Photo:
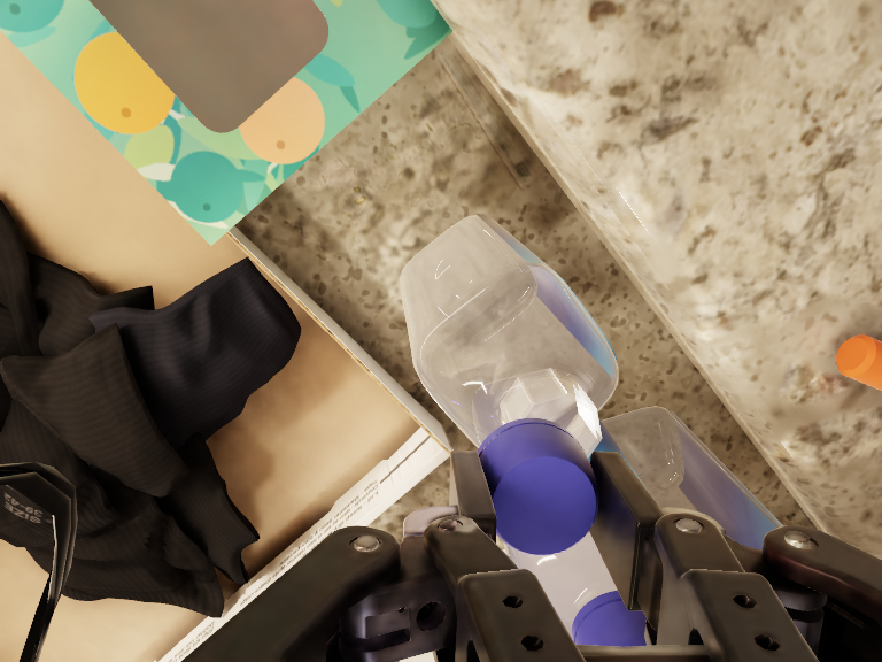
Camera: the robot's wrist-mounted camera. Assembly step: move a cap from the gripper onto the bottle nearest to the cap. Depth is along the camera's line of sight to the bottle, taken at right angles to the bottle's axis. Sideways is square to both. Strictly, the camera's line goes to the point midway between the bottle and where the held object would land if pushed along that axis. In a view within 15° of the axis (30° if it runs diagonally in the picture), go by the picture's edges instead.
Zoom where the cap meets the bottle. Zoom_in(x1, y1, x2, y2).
zoom_in(410, 300, 720, 610)
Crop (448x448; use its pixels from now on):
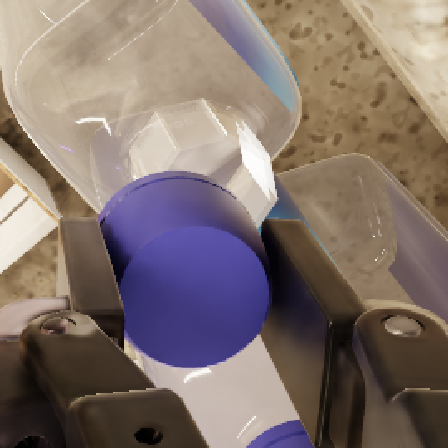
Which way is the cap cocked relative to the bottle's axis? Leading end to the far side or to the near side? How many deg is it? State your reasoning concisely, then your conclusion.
If it were straight, the cap would be seen about 34° from end-on
It's seen about 24° from end-on
Its tail end leans 34 - 24 = 10° to the near side, so its leading end points to the far side
Answer: 10 degrees to the far side
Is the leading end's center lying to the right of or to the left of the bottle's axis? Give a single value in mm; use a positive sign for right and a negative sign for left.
-11.7
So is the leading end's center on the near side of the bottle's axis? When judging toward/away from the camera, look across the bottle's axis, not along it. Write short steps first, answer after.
Leading end at (171,249), bottle at (213,194)
Gap along the axis ≈ 5.5 mm
Pushed straight on, it lands at (165,234)
Its miss has a component of 14.3 px to the far side
Scale that way ≈ 4.48 px/mm
Offset = 14.3 / 4.48 = 3.2 mm
Answer: No
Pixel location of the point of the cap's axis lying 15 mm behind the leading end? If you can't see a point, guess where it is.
(186,282)
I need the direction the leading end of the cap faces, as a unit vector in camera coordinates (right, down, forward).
[-0.04, -0.16, 0.99]
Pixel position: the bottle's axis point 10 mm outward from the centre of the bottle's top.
(228,220)
